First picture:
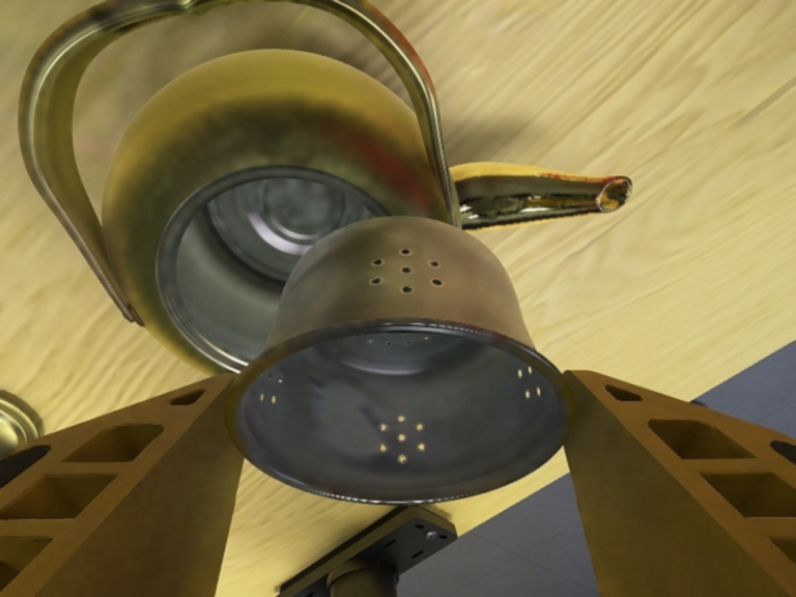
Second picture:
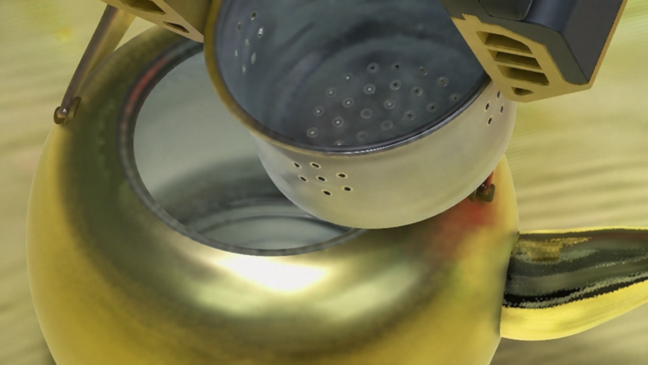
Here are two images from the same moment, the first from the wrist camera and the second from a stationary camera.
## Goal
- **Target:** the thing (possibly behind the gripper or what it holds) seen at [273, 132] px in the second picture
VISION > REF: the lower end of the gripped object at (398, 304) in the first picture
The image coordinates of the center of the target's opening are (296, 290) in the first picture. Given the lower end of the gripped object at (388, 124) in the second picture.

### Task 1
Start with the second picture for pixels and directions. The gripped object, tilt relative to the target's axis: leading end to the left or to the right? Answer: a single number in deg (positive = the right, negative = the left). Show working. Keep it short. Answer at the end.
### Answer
Leading end at (388, 124)
30 mm back along its center line: (366, 54)
If it were straight, that would be at (391, 42)
The difference has a component of 25.5 px to the left
At about 4.2 px/mm, that's 25.5 / 4.2 = 6.1 mm
Its tail end leans asin(6.1 / 30) = 12° that way, so its leading end points to the right
So: 12

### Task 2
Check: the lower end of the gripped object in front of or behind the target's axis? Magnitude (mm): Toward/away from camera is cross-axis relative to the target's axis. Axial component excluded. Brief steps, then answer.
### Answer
The second picture: leading end at (388, 124), target at (273, 132)
The first picture: leading end at (398, 304), target at (296, 290)
Let g be the gap along the axis, d the offset away from the second picture's camera, and s the offset to the right in the second picture
s ≈ 29.0 mm
In the second picture it looks 1.4 mm out along the axis: 0.65 g + 0.76 d - 0.03 s = 1.4
In the first picture it looks 1.0 mm out along the axis: 0.52 g - 0.69 d - 0.5 s = 1.0
Solving: g = 15.8 mm, d = -10.5 mm
So: 10.5 mm in front

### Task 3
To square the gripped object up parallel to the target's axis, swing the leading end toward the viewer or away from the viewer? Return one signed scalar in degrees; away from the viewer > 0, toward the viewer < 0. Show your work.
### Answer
If it were straight, the gripped object would be seen about 41° from end-on
It's seen about 36° from end-on
Its tail end leans 41 - 36 = 5° toward the viewer, so its leading end points away from the viewer
So: -5

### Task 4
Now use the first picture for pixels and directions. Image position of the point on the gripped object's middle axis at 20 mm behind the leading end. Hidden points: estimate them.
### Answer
(399, 357)

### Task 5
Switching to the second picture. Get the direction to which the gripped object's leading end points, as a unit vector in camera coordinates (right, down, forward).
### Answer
[0.20, 0.54, 0.82]

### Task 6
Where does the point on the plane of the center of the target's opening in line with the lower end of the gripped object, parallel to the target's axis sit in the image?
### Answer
(387, 165)

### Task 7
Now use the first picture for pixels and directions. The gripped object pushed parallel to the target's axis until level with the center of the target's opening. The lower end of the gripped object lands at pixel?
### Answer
(390, 278)

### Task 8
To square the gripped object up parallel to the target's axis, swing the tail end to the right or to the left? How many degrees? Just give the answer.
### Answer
8° right

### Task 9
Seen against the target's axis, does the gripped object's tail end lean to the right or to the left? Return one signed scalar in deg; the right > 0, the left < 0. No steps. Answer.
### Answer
-8

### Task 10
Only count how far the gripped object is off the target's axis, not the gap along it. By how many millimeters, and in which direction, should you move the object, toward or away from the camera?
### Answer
1.5 mm away from the camera

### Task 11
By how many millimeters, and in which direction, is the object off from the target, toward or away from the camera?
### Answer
1.5 mm toward the camera
